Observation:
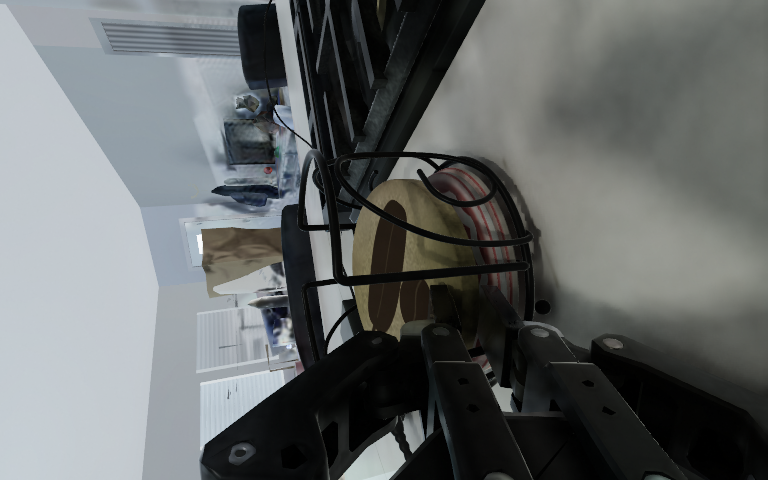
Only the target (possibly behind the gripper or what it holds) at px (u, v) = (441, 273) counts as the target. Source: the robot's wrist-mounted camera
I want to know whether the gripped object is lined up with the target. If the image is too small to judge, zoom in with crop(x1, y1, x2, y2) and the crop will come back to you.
crop(310, 130, 660, 480)
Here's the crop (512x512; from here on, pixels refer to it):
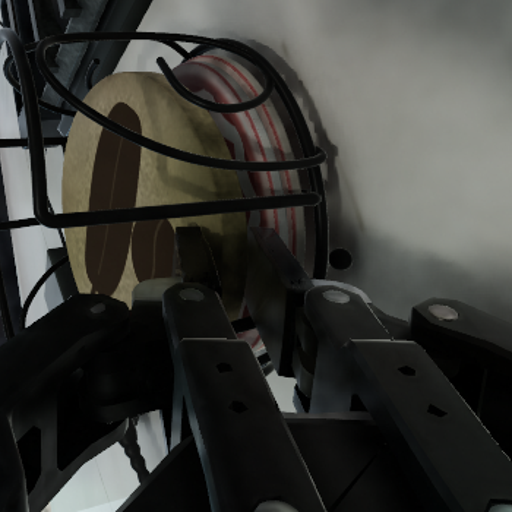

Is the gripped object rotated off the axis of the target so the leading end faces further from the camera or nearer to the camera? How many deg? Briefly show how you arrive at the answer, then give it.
If it were straight, the gripped object would be seen about 69° from end-on
It's seen about 58° from end-on
Its back end leans 69 - 58 = 11° nearer to the camera, so its leading end points further from the camera
Answer: further, 11 degrees

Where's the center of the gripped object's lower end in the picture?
(148, 219)

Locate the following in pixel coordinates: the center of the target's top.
(192, 209)

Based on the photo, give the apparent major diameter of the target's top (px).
303 px

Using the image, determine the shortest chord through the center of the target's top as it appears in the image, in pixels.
132 px

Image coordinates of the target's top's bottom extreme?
(214, 359)

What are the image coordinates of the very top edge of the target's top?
(171, 66)

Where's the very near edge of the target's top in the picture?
(273, 198)

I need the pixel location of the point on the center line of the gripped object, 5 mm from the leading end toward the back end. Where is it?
(135, 221)

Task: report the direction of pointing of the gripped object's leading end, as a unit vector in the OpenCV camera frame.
[0.87, -0.07, 0.48]

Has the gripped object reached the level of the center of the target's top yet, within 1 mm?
no

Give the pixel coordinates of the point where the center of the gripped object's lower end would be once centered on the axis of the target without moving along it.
(147, 215)

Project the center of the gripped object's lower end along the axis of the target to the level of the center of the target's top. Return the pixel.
(193, 213)
